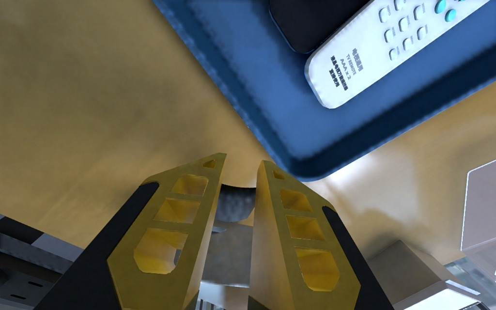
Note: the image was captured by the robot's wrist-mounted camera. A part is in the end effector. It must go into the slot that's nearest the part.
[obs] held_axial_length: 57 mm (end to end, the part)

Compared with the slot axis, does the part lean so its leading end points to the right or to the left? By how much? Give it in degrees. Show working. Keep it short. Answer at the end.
Leading end at (225, 217)
50 mm back along its center line: (233, 192)
If it were straight, that would be at (246, 196)
The difference has a component of 12.8 px to the left
At about 1.62 px/mm, that's 12.8 / 1.62 = 7.9 mm
Its back end leans asin(7.9 / 50) = 9° that way, so its leading end points to the right
=> right, 9°
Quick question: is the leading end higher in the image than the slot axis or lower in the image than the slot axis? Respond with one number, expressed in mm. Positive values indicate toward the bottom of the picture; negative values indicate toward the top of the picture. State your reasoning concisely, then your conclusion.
Leading end at (225, 217), slot at (205, 229)
Gap along the axis ≈ 18.5 mm
Pushed straight in, it lands at (220, 222)
Its miss has a component of 7.7 px toward the top of the picture
Scale that way ≈ 1.2 px/mm
Offset = 7.7 / 1.2 = 6.4 mm
=> -6.4
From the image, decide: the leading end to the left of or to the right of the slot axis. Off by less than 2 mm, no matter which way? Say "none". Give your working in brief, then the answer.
Leading end at (225, 217), slot at (205, 229)
Gap along the axis ≈ 18.5 mm
Pushed straight in, it lands at (220, 222)
Its miss has a component of 14.8 px to the right
Scale that way ≈ 1.12 px/mm
Offset = 14.8 / 1.12 = 13.2 mm
=> right
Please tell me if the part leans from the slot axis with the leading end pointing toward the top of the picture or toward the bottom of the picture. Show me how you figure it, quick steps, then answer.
Leading end at (225, 217)
50 mm back along its center line: (233, 192)
If it were straight, that would be at (246, 196)
The difference has a component of 2.6 px toward the top of the picture
At about 1.6 px/mm, that's 2.6 / 1.6 = 1.6 mm
Its back end leans asin(1.6 / 50) = 2° that way, so its leading end points toward the bottom of the picture
=> down
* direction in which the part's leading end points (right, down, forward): [-0.19, 0.60, 0.78]
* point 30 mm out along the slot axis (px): (211, 220)
